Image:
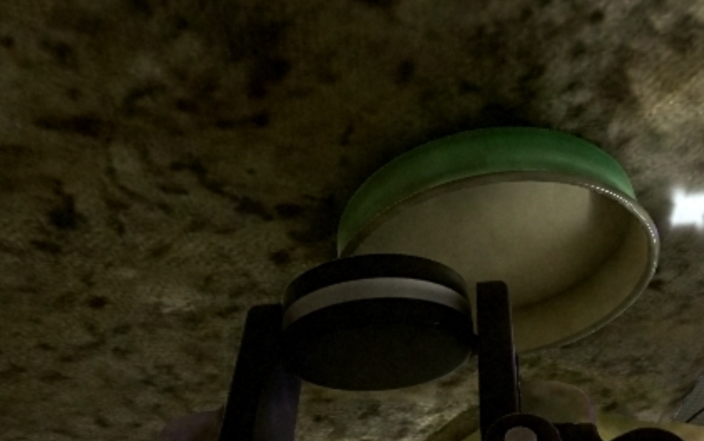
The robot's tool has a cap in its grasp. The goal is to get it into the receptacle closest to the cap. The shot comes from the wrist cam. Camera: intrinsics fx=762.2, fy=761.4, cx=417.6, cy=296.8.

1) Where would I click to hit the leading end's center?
(375, 299)
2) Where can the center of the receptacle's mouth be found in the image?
(494, 287)
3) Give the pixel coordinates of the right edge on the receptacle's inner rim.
(649, 267)
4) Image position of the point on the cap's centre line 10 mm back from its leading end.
(378, 341)
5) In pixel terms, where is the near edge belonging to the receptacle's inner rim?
(493, 185)
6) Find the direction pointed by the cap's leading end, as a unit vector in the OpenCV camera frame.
[-0.08, -0.89, 0.45]
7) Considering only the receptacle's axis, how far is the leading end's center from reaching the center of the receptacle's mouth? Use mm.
4.6 mm
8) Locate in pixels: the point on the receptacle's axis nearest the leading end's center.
(497, 304)
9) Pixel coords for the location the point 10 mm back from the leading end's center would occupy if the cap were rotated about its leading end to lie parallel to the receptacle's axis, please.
(378, 339)
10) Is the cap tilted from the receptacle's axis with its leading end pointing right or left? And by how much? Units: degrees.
Right, 1.1°
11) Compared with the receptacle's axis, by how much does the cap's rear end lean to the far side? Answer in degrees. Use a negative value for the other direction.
6.3
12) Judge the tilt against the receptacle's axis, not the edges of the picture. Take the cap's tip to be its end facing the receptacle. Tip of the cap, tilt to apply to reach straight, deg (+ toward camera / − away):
-6.3°
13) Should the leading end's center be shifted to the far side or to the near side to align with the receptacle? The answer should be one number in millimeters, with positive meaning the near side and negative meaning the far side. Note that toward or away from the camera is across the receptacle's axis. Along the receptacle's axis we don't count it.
-8.7
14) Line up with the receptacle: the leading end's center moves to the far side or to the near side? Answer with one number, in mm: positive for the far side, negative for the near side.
8.7
